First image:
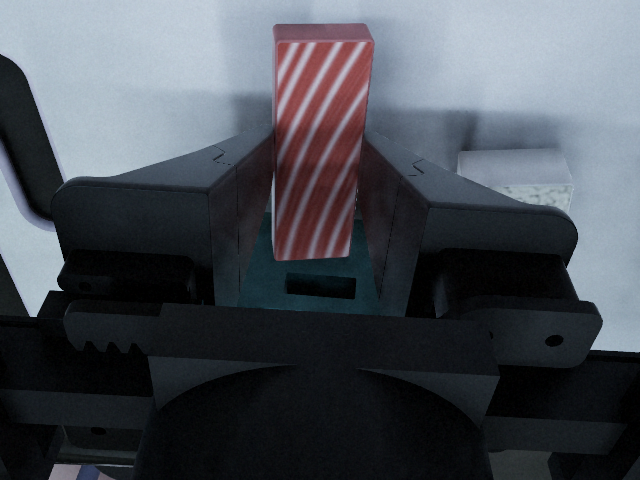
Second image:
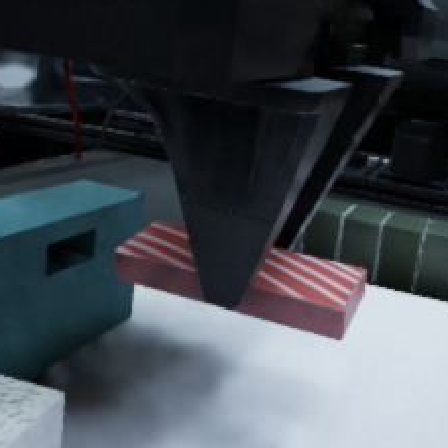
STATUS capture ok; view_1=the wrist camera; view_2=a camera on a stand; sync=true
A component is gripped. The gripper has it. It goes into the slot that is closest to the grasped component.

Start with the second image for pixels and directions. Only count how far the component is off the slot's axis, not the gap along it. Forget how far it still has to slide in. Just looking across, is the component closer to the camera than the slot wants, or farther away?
farther away

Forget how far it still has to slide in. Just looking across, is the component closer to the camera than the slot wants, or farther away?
farther away

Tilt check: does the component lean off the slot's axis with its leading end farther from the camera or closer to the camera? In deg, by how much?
farther, 1°

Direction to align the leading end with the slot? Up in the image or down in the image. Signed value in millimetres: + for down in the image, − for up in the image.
7

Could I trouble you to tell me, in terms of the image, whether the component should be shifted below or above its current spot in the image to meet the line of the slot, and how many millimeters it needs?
Below, 7 mm

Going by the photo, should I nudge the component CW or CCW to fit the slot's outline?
Nudge it 13° CW.

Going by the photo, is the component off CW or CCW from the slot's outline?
It's off 13° CCW.

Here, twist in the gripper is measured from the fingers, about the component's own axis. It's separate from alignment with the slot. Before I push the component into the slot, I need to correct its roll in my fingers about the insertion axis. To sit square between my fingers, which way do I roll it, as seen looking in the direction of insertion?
Clockwise

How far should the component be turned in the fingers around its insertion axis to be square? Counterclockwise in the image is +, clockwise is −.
-9°
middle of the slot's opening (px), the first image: [320, 285]
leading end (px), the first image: [310, 249]
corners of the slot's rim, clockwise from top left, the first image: [286, 272], [356, 278], [355, 299], [282, 293]
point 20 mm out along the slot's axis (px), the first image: [322, 244]
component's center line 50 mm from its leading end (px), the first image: [318, 118]
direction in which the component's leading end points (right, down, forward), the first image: [-0.05, 0.74, 0.67]
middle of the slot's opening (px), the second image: [71, 251]
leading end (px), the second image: [135, 247]
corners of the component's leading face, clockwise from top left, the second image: [112, 251], [155, 219], [156, 245], [114, 279]
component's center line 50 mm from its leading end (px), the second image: [274, 283]
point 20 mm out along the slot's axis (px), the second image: [121, 265]
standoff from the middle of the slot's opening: 23 mm
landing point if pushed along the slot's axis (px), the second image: [79, 233]
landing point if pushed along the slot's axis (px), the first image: [309, 296]

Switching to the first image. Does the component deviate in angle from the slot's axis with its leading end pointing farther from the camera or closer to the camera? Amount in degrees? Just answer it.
farther, 1°
